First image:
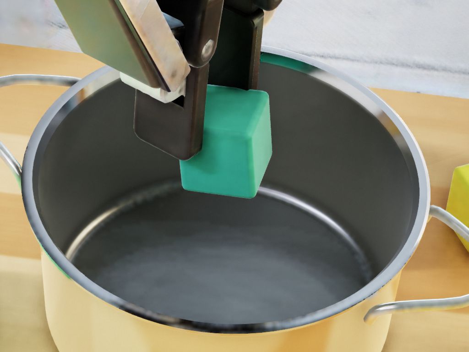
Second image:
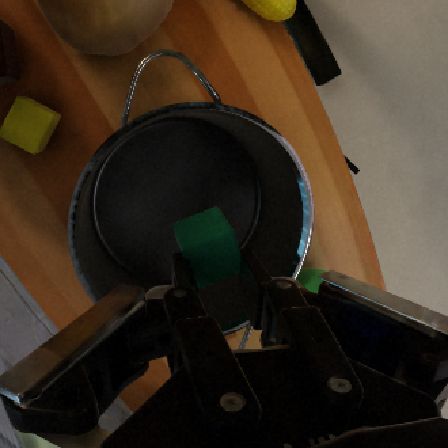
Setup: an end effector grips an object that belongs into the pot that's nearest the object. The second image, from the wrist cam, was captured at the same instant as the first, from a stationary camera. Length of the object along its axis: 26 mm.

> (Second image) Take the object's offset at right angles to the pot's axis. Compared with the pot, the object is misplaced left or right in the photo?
Right
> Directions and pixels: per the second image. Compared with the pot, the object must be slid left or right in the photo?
Left
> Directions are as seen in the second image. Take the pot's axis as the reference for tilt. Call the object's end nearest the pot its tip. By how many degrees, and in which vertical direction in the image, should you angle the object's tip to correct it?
8° down
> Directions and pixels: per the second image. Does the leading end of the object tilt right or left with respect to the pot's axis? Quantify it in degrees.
0°
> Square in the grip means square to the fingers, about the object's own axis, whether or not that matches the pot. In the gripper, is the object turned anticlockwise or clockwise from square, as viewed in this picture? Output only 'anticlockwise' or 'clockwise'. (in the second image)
anticlockwise
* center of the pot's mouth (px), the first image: (226, 174)
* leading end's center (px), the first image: (227, 172)
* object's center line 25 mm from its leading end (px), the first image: (222, 110)
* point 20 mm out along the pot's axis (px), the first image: (229, 129)
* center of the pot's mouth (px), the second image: (199, 234)
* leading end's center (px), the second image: (201, 233)
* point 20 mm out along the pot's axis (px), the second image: (209, 248)
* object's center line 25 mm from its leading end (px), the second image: (214, 259)
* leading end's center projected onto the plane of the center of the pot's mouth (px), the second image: (201, 232)
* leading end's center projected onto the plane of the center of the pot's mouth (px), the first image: (227, 177)
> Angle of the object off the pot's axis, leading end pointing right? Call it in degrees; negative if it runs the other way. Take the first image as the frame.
7
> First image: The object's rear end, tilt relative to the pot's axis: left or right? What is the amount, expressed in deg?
left, 7°
